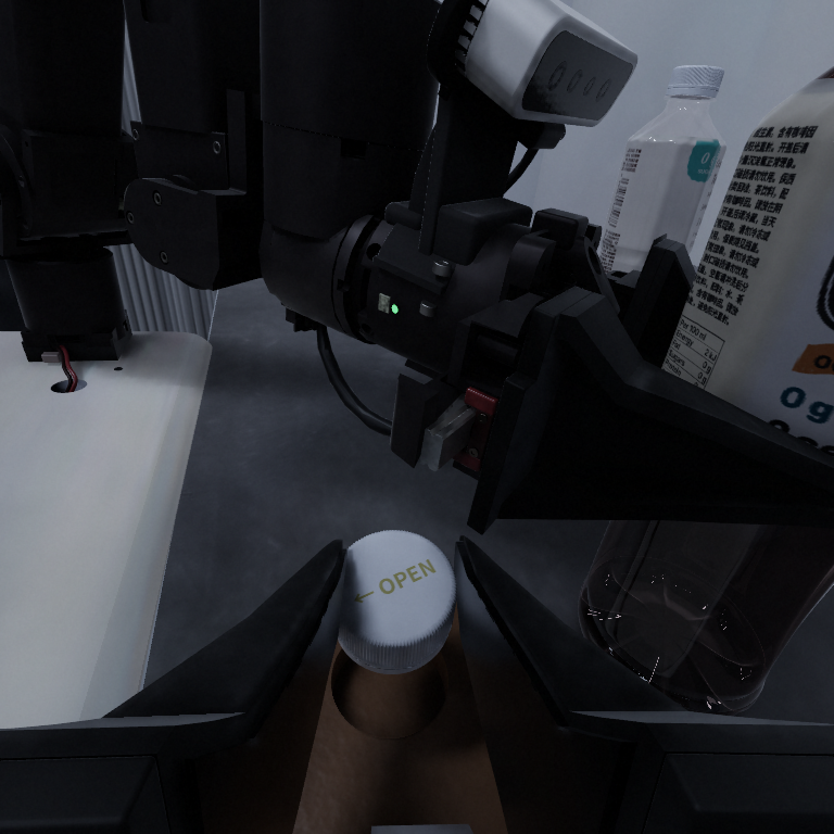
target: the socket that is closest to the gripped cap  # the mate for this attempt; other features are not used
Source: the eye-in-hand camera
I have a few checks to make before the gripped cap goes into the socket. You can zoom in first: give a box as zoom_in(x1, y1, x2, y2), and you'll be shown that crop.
zoom_in(270, 520, 530, 780)
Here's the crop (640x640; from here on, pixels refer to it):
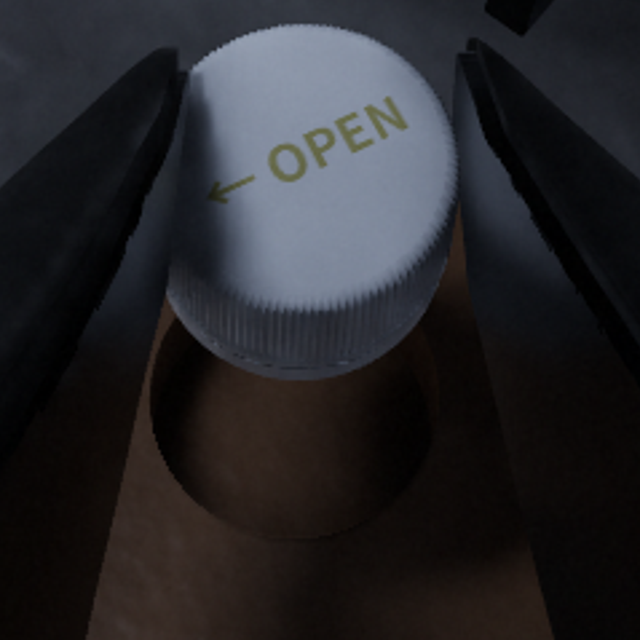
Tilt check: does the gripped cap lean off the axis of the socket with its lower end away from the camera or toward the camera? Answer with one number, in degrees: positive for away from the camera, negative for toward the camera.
11
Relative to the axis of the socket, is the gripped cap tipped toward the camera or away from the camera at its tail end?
toward
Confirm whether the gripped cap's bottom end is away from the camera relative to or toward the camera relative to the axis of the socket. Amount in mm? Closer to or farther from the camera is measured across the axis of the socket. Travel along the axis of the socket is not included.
1 mm away
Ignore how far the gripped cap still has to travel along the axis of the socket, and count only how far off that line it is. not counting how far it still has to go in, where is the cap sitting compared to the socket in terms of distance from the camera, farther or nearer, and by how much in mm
farther, 1 mm
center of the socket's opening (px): (295, 382)
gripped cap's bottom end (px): (301, 226)
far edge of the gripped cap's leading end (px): (310, 98)
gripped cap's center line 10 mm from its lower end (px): (304, 177)
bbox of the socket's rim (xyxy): [149, 256, 439, 537]
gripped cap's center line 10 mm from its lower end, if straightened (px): (306, 160)
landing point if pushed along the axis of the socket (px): (291, 373)
